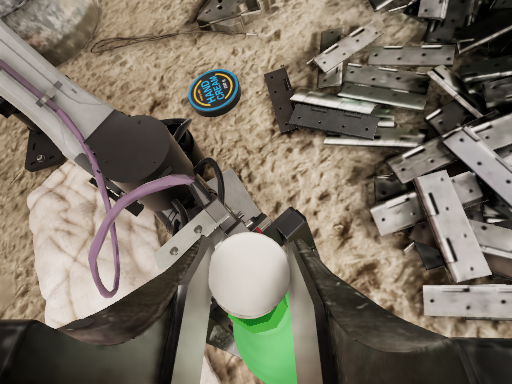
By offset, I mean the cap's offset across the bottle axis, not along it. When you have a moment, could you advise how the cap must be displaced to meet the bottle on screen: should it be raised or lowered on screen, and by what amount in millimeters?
Lowered, 6.0 mm

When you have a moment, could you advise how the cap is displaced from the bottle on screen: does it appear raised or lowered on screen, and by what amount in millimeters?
Raised, 6.0 mm

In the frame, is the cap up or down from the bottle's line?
It's up from the line in the frame.

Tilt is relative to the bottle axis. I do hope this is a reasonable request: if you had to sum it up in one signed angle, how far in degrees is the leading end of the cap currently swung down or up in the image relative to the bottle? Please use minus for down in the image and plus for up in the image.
+4°

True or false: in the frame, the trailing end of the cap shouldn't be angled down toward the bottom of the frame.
True

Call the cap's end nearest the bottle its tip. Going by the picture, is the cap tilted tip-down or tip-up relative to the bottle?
tip-up

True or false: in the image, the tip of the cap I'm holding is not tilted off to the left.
False
